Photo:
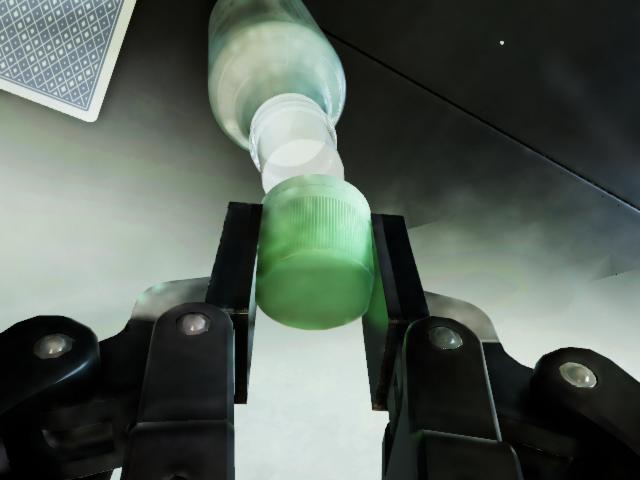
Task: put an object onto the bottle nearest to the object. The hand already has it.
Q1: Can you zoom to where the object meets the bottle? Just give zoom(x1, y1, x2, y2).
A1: zoom(190, 70, 470, 350)
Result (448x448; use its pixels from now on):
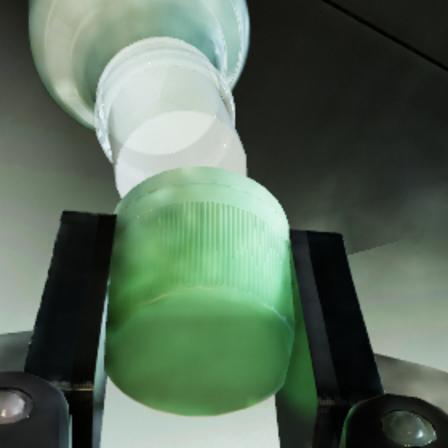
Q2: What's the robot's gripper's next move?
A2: Swing the object's tail end 11 degrees right and 10 degrees closer to the camera, pivoting on its leading end. Then guide it straight on.
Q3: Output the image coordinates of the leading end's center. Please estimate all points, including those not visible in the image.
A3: (199, 236)
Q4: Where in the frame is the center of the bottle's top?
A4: (181, 172)
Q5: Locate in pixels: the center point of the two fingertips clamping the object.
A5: (197, 281)
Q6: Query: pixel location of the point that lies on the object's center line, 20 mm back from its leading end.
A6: (198, 343)
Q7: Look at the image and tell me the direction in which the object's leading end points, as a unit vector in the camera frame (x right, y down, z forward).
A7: [0.00, -0.70, 0.72]
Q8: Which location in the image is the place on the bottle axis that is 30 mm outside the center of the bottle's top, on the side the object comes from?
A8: (210, 271)
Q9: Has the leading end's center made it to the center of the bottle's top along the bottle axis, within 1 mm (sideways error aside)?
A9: No
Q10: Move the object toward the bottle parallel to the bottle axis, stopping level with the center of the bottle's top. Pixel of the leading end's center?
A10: (180, 172)
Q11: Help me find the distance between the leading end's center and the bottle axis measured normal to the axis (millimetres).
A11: 0 mm
